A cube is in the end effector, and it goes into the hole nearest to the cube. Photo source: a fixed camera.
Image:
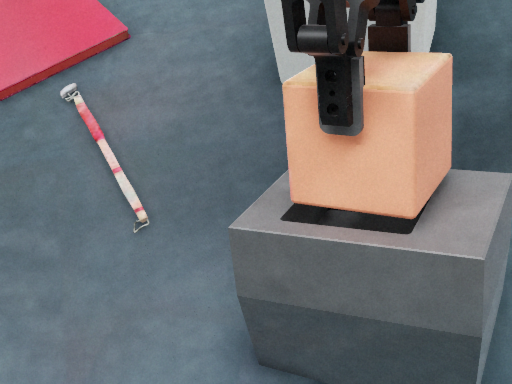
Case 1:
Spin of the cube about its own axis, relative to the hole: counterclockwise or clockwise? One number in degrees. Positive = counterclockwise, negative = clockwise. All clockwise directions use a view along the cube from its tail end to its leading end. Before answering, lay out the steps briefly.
Across its leading end, its midline runs from (317, 178) to (434, 193)
Matched to the hole, that would run from (315, 180) to (435, 191)
So it's rolled about 3° clockwise
Answer: -3
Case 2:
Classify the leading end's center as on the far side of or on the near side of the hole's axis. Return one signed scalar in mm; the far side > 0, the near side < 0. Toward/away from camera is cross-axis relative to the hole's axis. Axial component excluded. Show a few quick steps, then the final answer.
Leading end at (373, 185), hole at (362, 198)
Gap along the axis ≈ 5.5 mm
Pushed straight in, it lands at (373, 194)
Its miss has a component of 3.2 px to the far side
Scale that way ≈ 0.76 px/mm
Offset = 3.2 / 0.76 = 4.2 mm
Answer: +4.2
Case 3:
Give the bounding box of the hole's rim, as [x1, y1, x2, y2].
[278, 169, 441, 235]
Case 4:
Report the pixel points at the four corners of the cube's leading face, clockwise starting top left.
(290, 203), (340, 156), (451, 168), (414, 221)
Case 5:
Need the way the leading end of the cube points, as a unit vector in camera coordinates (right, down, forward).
[0.10, 0.91, 0.41]
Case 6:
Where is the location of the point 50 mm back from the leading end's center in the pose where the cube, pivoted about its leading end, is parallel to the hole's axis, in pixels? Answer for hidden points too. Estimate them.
(369, 98)
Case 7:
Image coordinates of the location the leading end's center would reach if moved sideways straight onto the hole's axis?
(362, 189)
